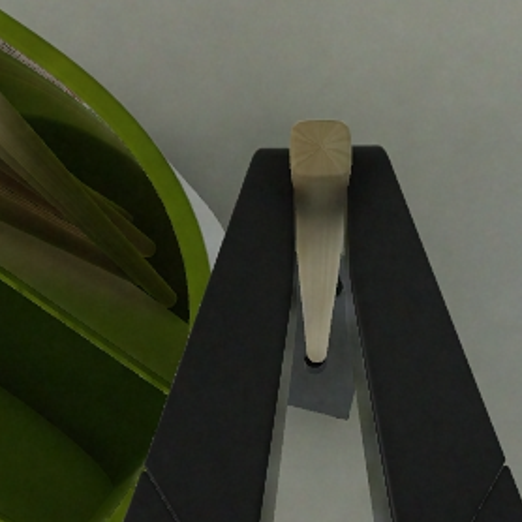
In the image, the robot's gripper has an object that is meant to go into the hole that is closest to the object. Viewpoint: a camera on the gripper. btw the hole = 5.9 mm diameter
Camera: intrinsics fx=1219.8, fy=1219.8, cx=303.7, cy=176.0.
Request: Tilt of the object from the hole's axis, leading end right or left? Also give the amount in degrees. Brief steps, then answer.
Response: Leading end at (316, 352)
50 mm back along its center line: (317, 330)
If it were straight, that would be at (318, 364)
The difference has a component of 1.1 px left
At about 4.71 px/mm, that's 1.1 / 4.71 = 0.2 mm
Its back end leans asin(0.2 / 50) = 0° that way
Final answer: 0°
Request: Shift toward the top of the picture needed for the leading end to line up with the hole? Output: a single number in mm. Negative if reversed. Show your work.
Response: Leading end at (316, 352), hole at (315, 362)
Gap along the axis ≈ 4.6 mm
Pushed straight in, it lands at (316, 351)
Its miss has a component of 10.9 px toward the top of the picture
Scale that way ≈ 3.94 px/mm
Offset = 10.9 / 3.94 = 2.8 mm
Final answer: -2.8
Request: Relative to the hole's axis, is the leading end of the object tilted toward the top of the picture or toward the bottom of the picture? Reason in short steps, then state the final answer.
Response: Leading end at (316, 352)
50 mm back along its center line: (317, 330)
If it were straight, that would be at (318, 364)
The difference has a component of 34.6 px toward the top of the picture
At about 4.75 px/mm, that's 34.6 / 4.75 = 7.3 mm
Its back end leans asin(7.3 / 50) = 8° that way, so its leading end points toward the bottom of the picture
Final answer: down
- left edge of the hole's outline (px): (303, 362)
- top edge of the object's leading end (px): (316, 342)
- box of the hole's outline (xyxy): [303, 351, 326, 374]
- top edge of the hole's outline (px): (315, 351)
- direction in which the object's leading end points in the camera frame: [0.01, 0.24, 0.97]
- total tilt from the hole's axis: 8°
